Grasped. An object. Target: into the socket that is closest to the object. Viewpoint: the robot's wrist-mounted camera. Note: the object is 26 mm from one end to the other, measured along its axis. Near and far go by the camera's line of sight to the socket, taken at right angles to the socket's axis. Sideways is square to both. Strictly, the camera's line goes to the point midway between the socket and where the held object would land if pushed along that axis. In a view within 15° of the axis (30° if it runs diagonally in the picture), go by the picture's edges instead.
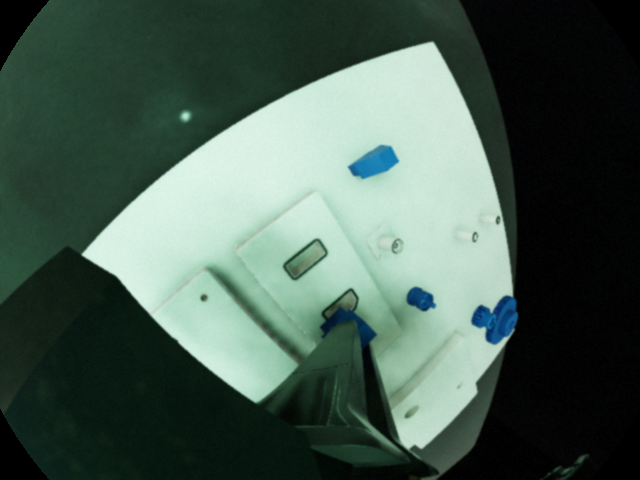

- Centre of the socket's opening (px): [342, 308]
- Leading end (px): [334, 320]
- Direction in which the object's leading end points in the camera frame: [-0.36, -0.16, 0.92]
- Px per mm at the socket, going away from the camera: 1.4
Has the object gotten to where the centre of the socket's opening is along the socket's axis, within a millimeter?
Yes
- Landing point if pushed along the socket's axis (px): [333, 320]
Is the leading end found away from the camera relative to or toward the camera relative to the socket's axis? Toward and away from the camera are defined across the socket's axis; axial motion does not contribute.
Away
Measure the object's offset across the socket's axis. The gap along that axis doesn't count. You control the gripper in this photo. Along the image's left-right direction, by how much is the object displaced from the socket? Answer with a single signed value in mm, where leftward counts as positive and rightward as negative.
+8 mm
